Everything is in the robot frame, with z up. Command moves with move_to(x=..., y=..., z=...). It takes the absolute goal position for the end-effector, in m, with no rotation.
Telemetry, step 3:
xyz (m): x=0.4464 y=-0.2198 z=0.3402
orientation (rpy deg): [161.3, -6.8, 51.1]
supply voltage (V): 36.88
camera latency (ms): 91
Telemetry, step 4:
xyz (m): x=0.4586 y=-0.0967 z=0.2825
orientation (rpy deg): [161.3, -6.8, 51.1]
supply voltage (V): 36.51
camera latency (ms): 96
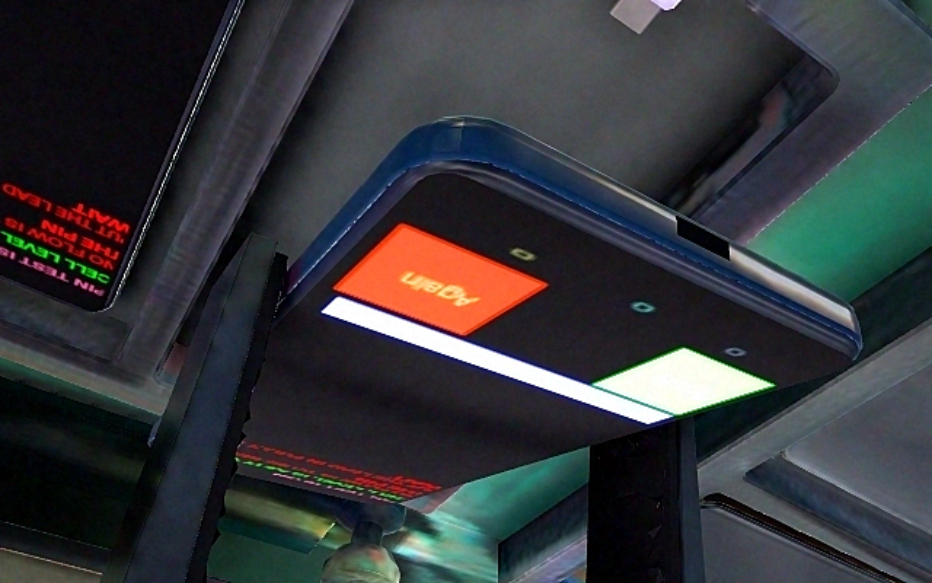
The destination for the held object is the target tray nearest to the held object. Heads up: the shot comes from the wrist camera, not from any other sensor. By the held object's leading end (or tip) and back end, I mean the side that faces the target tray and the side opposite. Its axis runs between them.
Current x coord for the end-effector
0.4586

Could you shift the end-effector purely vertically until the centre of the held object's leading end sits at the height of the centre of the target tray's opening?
move_to(x=0.4586, y=-0.0967, z=0.2429)

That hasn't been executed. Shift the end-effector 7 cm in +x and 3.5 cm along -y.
move_to(x=0.5286, y=-0.1317, z=0.2825)

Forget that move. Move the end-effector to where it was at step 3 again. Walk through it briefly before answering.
Now at x=0.4586 y=-0.0967 z=0.2825
Move by x=-0.0122 y=-0.1231 z=0.0577
x: 0.4586 - 0.0122 = 0.4464
y: -0.0967 - 0.1231 = -0.2198
z: 0.2825 + 0.0577 = 0.3402
Final answer: move_to(x=0.4464, y=-0.2198, z=0.3402)
